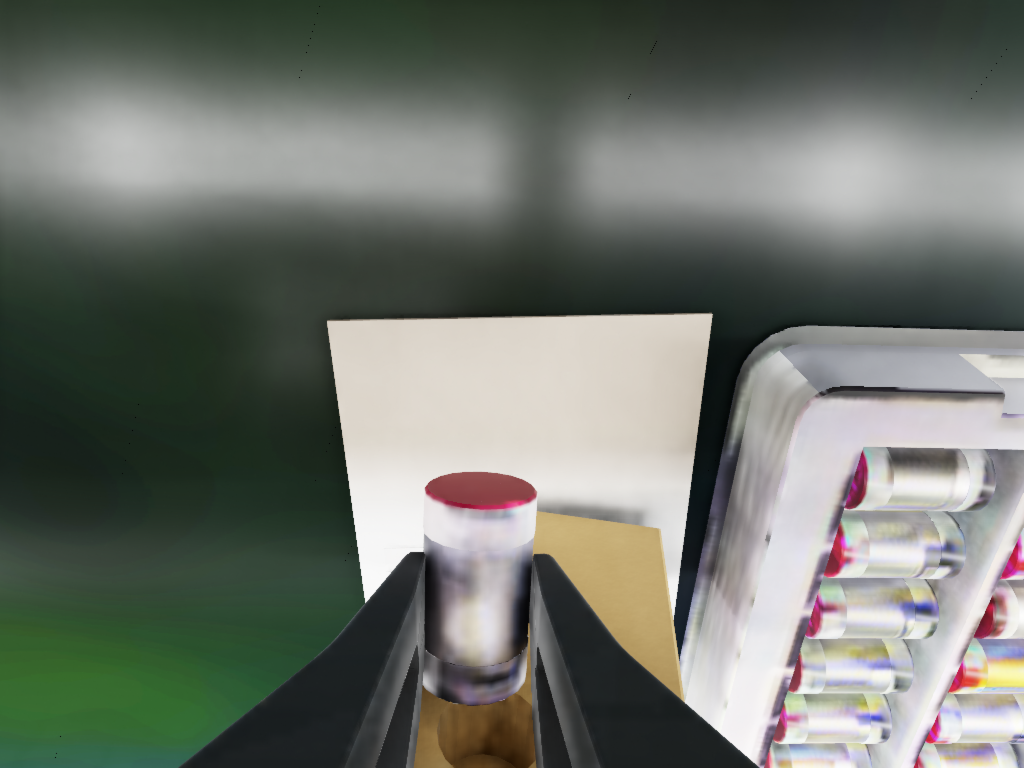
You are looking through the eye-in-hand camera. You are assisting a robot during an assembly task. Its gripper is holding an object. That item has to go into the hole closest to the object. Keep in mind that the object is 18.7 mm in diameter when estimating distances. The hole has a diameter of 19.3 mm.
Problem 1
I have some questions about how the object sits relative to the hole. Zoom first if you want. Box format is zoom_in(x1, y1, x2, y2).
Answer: zoom_in(190, 278, 680, 768)
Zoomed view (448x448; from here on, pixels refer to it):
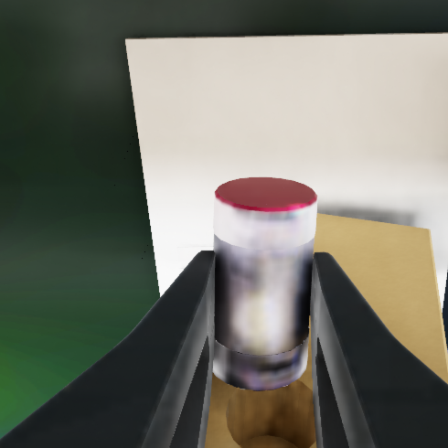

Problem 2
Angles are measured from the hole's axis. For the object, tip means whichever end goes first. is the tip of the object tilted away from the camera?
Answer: no

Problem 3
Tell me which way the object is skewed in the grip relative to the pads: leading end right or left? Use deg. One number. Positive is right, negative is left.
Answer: -2

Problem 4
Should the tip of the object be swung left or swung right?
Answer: It should be swung left.
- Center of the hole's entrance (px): (274, 413)
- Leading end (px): (258, 361)
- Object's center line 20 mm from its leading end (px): (262, 262)
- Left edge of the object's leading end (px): (208, 358)
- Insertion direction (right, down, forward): [-0.08, 0.90, 0.43]
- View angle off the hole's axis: 37°

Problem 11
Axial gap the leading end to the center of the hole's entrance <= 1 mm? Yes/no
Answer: No
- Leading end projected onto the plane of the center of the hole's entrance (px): (254, 412)
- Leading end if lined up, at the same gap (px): (279, 363)
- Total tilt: 16°
